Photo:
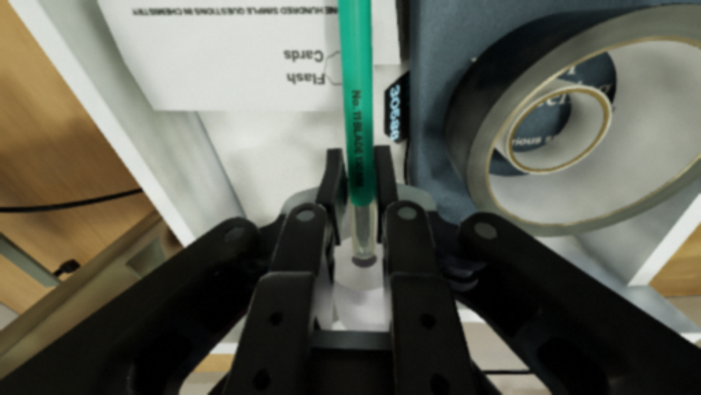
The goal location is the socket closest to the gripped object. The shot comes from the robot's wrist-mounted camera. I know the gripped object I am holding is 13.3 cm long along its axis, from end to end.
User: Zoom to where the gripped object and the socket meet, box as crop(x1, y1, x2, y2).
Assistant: crop(290, 170, 430, 310)
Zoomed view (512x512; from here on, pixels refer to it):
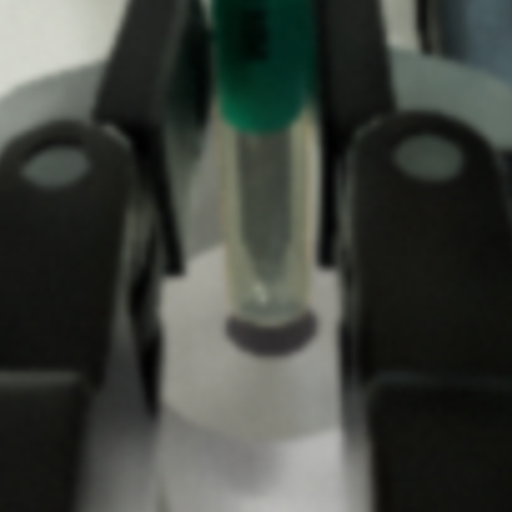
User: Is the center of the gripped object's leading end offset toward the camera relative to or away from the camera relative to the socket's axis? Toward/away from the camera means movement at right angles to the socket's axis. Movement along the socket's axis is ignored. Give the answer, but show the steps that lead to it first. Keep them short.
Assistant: Leading end at (269, 315), socket at (271, 325)
Gap along the axis ≈ 4.6 mm
Pushed straight in, it lands at (271, 334)
Its miss has a component of 8.8 px toward the camera
Scale that way ≈ 4.47 px/mm
Offset = 8.8 / 4.47 = 2.0 mm
Answer: Toward
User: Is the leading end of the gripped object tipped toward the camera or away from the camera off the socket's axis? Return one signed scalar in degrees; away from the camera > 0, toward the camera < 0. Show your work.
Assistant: If it were straight, the gripped object would be seen about 43° from end-on
It's seen about 38° from end-on
Its tail end leans 43 - 38 = 5° toward the camera, so its leading end points away from the camera
Answer: 5
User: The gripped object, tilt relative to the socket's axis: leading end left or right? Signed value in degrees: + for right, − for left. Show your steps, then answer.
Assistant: Leading end at (269, 315)
50 mm back along its center line: (261, 74)
If it were straight, that would be at (249, 55)
The difference has a component of 10.4 px right
At about 7.49 px/mm, that's 10.4 / 7.49 = 1.4 mm
Its tail end leans asin(1.4 / 50) = 2° that way, so its leading end points left
Answer: -2
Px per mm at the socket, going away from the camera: 4.4
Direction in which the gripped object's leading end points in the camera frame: [0.06, 0.79, 0.62]
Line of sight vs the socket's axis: 43°
